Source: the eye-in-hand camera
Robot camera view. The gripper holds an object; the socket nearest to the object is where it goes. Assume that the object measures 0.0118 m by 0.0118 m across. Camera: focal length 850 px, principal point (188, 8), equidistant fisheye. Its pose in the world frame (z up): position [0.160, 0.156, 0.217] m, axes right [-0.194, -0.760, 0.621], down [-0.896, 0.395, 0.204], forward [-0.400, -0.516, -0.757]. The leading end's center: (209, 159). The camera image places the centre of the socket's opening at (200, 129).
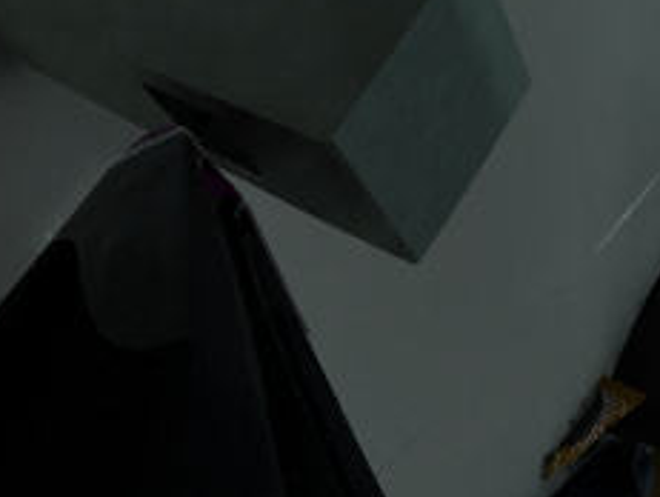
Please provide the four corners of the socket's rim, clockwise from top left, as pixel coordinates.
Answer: (136, 79), (209, 112), (266, 179), (193, 142)
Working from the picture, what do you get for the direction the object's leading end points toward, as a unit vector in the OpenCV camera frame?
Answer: [0.74, -0.67, 0.10]
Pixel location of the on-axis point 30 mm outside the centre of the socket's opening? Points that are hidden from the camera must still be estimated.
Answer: (44, 324)
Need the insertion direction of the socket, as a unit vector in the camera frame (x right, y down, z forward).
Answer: [0.61, -0.73, 0.30]
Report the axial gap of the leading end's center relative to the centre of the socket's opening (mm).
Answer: 2.4
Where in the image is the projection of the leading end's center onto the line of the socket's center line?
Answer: (188, 144)
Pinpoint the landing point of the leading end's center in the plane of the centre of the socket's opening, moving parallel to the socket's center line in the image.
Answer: (221, 144)
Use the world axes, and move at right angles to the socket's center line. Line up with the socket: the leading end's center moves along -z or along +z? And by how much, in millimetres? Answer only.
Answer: 2.4 mm -z
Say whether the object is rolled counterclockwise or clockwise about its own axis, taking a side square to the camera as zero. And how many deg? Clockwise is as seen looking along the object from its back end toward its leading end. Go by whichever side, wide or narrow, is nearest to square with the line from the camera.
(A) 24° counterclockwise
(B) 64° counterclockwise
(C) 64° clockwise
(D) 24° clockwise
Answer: D
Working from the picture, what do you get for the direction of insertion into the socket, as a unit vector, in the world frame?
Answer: [0.42, -0.91, 0.00]
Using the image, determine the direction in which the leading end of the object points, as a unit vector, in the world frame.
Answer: [0.42, -0.87, 0.25]
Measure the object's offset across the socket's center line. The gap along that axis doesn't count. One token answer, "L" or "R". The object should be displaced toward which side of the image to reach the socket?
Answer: L
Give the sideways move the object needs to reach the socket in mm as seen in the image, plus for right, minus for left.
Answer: -3.1 mm
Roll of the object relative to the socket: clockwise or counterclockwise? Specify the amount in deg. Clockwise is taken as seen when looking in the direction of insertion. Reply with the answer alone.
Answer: 20° counterclockwise
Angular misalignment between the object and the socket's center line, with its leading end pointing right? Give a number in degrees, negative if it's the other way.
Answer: 9
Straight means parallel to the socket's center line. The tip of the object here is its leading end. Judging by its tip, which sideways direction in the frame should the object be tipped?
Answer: Left
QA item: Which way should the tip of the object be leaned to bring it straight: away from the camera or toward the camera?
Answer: The tip should be leaned 11° away from the camera.
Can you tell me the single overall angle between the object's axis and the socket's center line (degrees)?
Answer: 14
